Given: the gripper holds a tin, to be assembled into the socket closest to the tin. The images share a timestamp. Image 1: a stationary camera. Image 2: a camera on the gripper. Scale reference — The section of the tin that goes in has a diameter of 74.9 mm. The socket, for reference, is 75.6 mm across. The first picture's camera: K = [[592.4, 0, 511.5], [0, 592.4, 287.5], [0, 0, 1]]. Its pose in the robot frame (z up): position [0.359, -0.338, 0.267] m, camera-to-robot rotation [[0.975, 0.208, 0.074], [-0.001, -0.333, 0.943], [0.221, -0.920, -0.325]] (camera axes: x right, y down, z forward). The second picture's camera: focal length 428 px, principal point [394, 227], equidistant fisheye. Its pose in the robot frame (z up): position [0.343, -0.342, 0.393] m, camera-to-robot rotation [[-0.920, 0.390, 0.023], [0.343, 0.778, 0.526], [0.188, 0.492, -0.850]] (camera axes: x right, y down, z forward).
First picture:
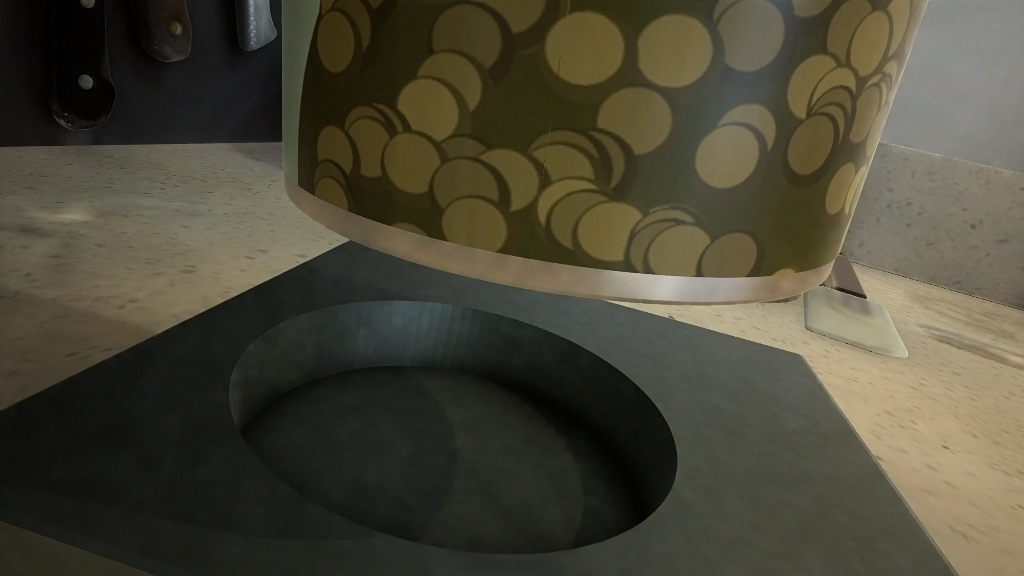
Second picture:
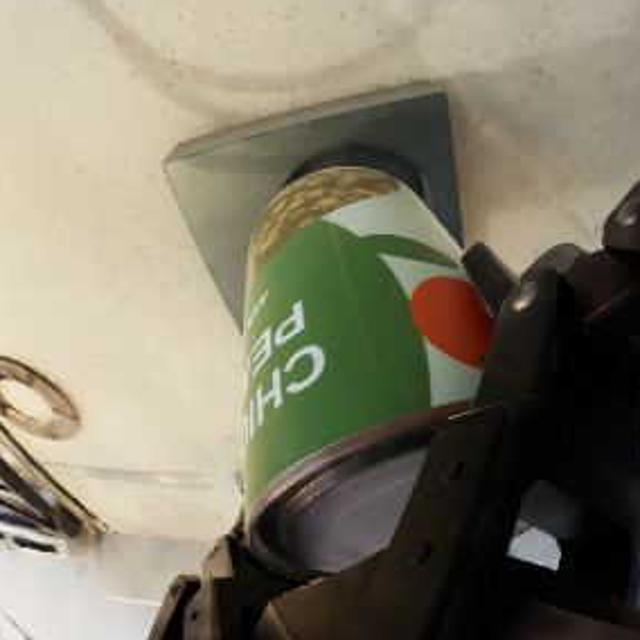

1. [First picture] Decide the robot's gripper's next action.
Swing the tin's tail end 5° to the right and 2° further from the camera, pivoting on its leading end. Move the tin 7.1 mm to the left and 5.9 mm further from the camera. Then push it straight in.
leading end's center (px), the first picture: [555, 203]
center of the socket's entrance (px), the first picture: [465, 388]
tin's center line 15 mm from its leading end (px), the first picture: [572, 97]
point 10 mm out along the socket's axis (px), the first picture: [477, 337]
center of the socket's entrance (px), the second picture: [355, 218]
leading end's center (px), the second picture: [344, 256]
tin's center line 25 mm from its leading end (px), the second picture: [355, 292]
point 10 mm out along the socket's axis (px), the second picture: [357, 229]
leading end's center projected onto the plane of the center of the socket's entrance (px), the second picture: [337, 213]
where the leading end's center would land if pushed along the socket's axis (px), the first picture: [501, 414]

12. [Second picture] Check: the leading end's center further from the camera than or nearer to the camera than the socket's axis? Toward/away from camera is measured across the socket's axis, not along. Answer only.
nearer

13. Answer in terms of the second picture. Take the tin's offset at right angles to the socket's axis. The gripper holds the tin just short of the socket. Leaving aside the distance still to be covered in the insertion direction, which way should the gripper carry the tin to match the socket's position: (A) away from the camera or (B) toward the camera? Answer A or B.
A

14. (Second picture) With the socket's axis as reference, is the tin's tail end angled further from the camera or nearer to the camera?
nearer

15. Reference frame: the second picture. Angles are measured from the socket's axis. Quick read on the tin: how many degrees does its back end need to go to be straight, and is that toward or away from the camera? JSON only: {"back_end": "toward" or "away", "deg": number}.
{"back_end": "away", "deg": 3}
